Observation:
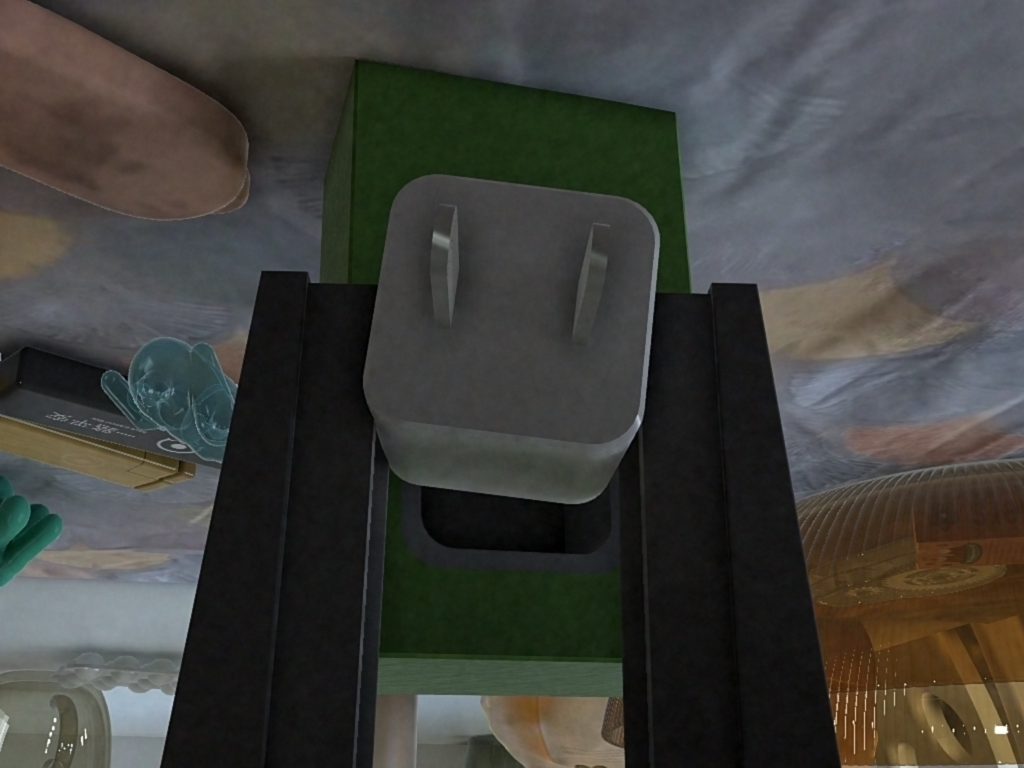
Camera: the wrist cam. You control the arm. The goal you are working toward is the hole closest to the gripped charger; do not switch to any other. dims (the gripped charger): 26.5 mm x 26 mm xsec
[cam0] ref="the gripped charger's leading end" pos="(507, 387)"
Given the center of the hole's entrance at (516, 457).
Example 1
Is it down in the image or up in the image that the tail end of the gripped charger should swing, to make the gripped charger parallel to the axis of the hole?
up

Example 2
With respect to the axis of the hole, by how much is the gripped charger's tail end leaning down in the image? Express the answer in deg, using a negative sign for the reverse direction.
5.9

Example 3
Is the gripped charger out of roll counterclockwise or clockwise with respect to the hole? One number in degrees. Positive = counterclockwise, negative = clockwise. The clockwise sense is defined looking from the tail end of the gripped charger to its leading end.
-7.3

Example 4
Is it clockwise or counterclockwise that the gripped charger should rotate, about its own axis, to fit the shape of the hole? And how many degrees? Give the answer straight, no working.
counterclockwise, 7.3°

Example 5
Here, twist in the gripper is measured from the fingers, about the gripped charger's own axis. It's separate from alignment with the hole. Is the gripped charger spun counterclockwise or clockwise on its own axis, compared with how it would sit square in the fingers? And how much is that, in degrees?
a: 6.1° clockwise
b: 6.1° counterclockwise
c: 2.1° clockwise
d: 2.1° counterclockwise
a

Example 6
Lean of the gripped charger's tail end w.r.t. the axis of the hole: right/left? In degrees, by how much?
left, 14.2°

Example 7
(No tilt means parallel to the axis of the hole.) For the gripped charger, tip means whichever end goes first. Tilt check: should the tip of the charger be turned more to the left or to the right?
left

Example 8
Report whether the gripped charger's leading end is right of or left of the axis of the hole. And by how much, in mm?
left, 9 mm

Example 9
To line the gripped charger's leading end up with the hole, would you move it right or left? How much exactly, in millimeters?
right, 9 mm

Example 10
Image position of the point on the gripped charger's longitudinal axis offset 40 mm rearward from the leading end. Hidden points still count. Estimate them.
(519, 259)

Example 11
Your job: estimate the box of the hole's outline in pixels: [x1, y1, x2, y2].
[420, 361, 613, 555]

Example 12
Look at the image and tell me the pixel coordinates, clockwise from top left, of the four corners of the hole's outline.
(422, 361), (603, 377), (613, 555), (420, 546)

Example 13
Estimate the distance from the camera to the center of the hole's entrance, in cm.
16.5 cm

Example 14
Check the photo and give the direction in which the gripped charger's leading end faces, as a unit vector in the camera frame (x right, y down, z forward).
[-0.03, 0.28, 0.96]

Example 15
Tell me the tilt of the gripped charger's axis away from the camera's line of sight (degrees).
16.1°

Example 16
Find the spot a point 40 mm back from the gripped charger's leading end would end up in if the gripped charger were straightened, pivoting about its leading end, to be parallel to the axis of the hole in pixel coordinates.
(631, 225)

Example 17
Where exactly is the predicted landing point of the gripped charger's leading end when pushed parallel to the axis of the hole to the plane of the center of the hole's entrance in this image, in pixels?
(455, 455)

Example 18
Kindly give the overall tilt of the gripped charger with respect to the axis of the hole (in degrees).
15.4°
